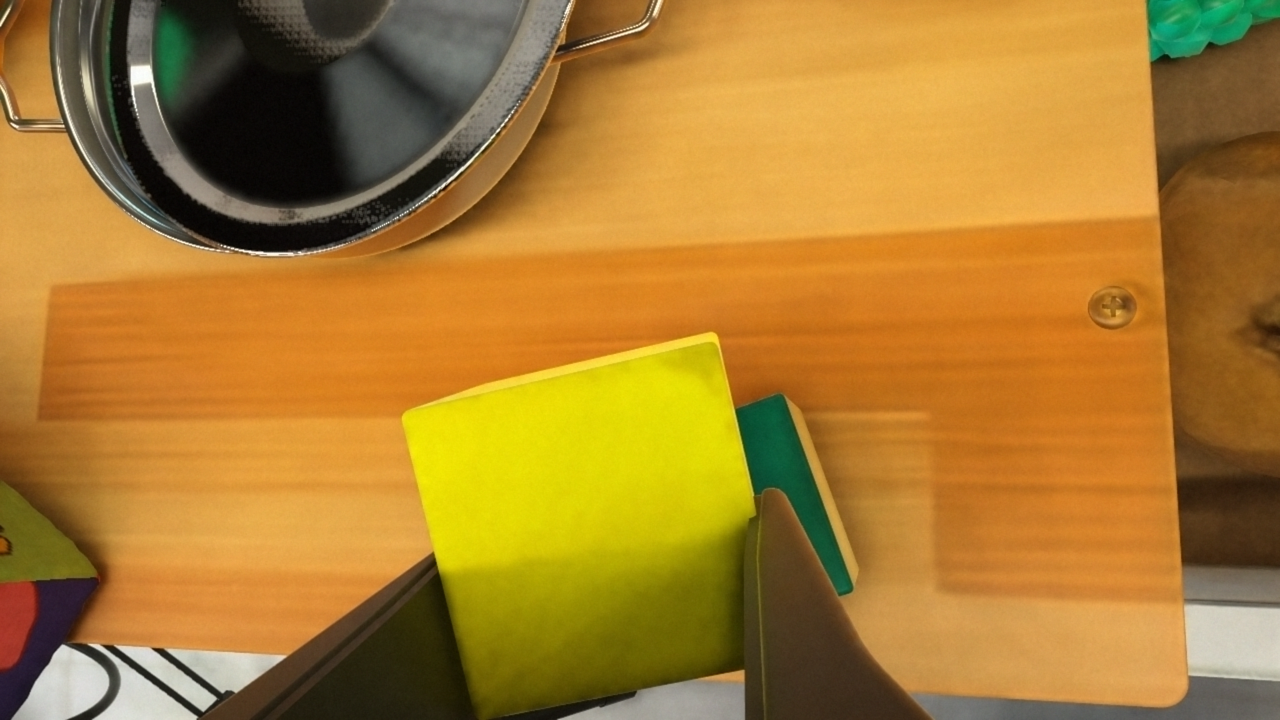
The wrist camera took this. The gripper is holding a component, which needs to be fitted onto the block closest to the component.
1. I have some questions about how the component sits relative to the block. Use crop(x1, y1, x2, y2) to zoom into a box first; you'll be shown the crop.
crop(350, 70, 1000, 720)
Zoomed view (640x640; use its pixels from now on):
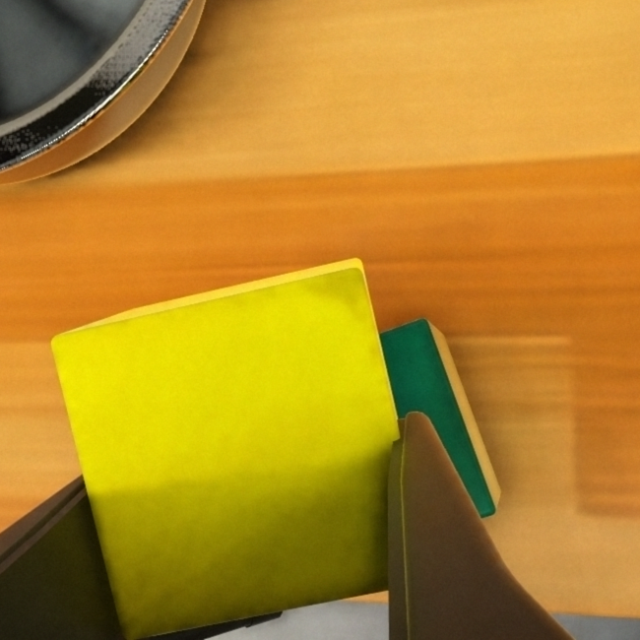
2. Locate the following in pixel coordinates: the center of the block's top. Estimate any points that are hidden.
[363, 444]
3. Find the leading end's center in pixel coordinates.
[270, 400]
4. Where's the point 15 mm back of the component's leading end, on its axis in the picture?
[256, 427]
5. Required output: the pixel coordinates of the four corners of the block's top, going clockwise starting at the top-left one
[241, 379], [427, 315], [498, 516], [300, 574]
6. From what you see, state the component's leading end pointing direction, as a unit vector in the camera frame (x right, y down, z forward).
[0.08, -0.06, 0.99]
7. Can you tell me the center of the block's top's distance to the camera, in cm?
13.1 cm
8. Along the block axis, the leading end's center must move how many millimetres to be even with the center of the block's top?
Hard to tell when looking along the axis: about 10 to 24 mm. A look from the side would settle it.
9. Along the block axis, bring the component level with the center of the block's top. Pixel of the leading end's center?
[311, 400]
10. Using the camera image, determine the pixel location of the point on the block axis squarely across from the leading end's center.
[332, 453]
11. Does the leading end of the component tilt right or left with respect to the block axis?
left
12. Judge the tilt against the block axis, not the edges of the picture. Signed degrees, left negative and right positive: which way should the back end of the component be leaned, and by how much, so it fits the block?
-10.1°
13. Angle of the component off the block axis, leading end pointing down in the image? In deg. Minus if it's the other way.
-11.1
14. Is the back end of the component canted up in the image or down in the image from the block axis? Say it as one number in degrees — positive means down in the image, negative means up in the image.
11.1
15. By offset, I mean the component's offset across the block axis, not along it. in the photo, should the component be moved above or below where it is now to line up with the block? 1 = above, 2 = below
2
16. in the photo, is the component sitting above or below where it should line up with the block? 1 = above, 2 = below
1
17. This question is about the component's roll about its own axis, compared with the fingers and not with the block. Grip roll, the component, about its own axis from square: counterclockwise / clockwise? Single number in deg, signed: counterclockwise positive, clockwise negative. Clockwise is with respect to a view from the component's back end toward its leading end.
1.4
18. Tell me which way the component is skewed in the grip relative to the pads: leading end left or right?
left
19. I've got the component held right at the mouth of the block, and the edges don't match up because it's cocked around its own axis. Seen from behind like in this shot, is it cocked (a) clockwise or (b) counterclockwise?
a
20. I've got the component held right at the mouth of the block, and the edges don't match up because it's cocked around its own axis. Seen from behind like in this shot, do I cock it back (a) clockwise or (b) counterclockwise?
b
